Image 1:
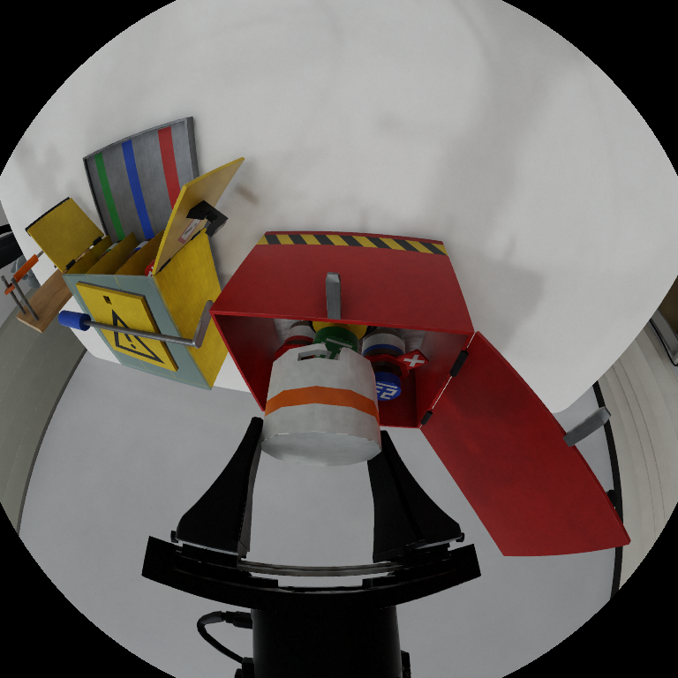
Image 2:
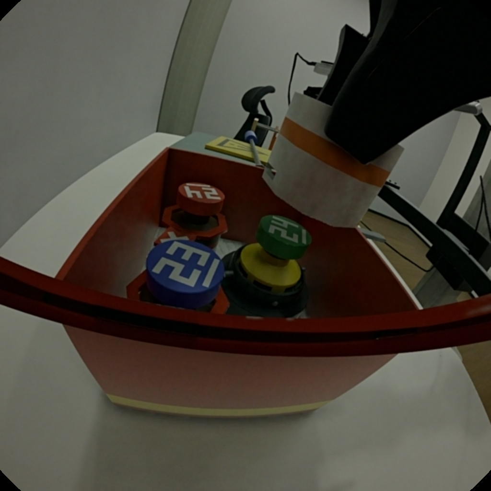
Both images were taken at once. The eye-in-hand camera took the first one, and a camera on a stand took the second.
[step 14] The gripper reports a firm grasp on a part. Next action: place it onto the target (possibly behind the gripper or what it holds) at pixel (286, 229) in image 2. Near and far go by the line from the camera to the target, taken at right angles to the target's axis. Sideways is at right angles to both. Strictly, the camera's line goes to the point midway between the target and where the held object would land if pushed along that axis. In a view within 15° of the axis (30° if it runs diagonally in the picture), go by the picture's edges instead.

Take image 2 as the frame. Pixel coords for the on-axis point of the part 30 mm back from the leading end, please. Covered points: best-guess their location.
(337, 146)
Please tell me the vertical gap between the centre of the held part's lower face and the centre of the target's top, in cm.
2.6 cm
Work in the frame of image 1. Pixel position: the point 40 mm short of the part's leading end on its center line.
(321, 438)
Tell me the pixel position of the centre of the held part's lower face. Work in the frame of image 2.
(313, 192)
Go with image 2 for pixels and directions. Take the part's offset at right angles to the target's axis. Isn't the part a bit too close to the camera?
No
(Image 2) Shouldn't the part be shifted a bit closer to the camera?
Yes
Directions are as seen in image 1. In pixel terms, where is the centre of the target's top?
(334, 352)
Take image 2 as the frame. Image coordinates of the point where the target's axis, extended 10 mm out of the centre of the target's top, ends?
(292, 214)
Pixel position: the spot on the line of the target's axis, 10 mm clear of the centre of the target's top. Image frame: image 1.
(332, 364)
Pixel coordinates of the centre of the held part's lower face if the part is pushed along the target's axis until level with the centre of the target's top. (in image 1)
(329, 344)
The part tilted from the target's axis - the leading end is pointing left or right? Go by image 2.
Left
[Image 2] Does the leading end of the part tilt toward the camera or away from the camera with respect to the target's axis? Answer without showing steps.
Away
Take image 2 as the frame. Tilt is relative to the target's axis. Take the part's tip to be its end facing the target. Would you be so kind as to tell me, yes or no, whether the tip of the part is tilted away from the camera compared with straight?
Yes
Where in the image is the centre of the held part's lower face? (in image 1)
(322, 376)
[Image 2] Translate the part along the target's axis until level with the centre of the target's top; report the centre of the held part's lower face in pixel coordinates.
(297, 229)
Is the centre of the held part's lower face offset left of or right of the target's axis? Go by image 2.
Right
